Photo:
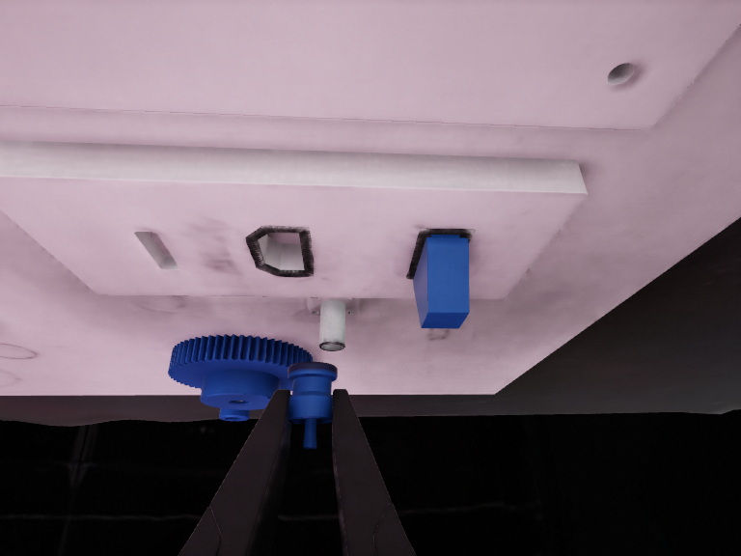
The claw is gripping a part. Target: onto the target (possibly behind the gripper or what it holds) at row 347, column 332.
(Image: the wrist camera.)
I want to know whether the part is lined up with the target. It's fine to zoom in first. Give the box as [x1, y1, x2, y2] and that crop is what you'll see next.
[220, 300, 400, 480]
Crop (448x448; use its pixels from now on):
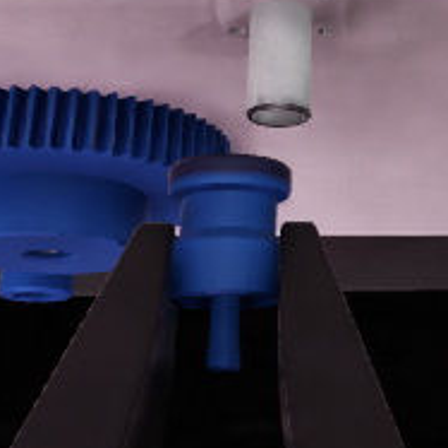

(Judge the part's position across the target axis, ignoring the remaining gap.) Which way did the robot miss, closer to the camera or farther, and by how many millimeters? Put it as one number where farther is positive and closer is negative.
-8.7 mm

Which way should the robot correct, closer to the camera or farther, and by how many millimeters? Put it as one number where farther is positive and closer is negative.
+8.7 mm
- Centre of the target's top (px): (278, 118)
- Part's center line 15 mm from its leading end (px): (225, 301)
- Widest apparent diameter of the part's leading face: 123 px
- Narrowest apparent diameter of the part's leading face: 30 px
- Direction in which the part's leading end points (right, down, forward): [-0.02, -0.90, 0.43]
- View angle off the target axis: 71°
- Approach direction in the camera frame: [-0.02, -0.88, 0.47]
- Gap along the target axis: 9.2 mm
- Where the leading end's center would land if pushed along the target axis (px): (234, 93)
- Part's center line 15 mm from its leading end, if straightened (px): (224, 301)
